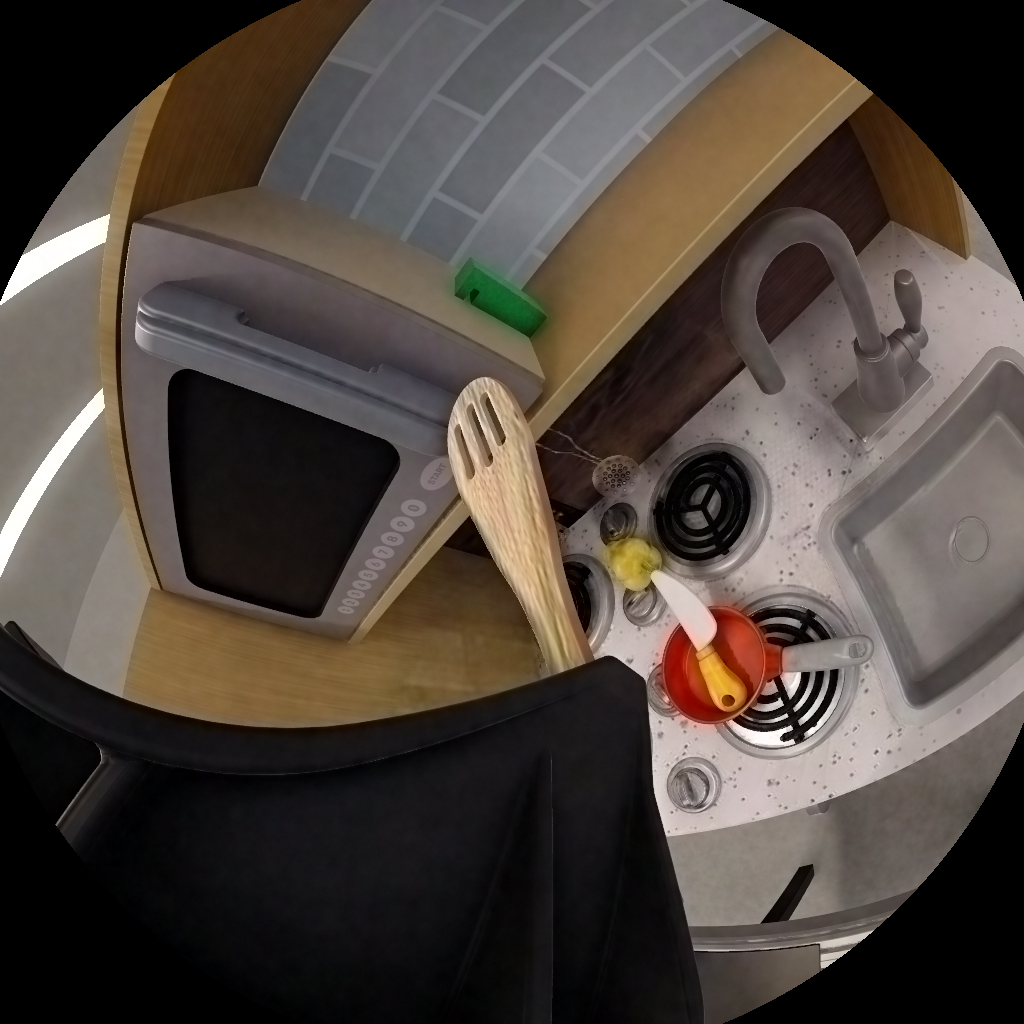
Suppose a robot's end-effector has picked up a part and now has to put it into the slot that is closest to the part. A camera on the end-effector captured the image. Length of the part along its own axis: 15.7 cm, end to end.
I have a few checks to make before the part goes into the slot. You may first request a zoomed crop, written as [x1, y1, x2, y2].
[150, 200, 710, 760]
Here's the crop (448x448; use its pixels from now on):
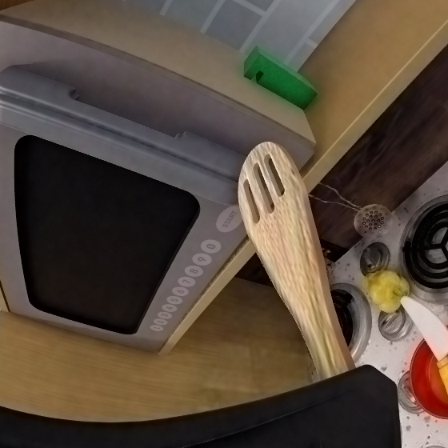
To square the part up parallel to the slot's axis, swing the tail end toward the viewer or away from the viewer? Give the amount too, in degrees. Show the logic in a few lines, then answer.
Leading end at [252, 153]
50 mm back along its center line: [284, 240]
If it were straight, that would be at [263, 230]
The difference has a component of 15.7 px away from the viewer
At about 2.22 px/mm, that's 15.7 / 2.22 = 7.1 mm
Its tail end leans asin(7.1 / 50) = 8° that way, so its leading end points toward the viewer
=> Toward, 8°
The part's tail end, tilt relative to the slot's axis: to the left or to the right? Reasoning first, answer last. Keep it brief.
Leading end at [252, 153]
50 mm back along its center line: [284, 240]
If it were straight, that would be at [263, 230]
The difference has a component of 20.2 px to the right
At about 3.12 px/mm, that's 20.2 / 3.12 = 6.5 mm
Its tail end leans asin(6.5 / 50) = 7° that way, so its leading end points to the left
=> Right
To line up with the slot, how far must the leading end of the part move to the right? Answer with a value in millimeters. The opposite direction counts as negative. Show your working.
Leading end at [252, 153], slot at [246, 91]
Gap along the axis ≈ 78.2 mm
Pushed straight in, it lands at [244, 98]
Its miss has a component of 2.8 px to the left
Scale that way ≈ 1.54 px/mm
Offset = 2.8 / 1.54 = 1.8 mm
=> 1.8
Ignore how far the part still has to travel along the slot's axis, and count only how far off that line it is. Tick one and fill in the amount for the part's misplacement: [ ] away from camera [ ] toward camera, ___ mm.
Away from camera, 4.7 mm
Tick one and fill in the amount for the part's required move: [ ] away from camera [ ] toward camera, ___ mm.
Toward camera, 4.7 mm
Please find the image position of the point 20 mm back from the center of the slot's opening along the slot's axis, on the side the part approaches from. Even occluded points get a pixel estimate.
[248, 100]
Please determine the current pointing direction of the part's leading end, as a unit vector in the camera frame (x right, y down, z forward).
[-0.30, -0.78, 0.55]
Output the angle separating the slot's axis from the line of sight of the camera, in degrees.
17°
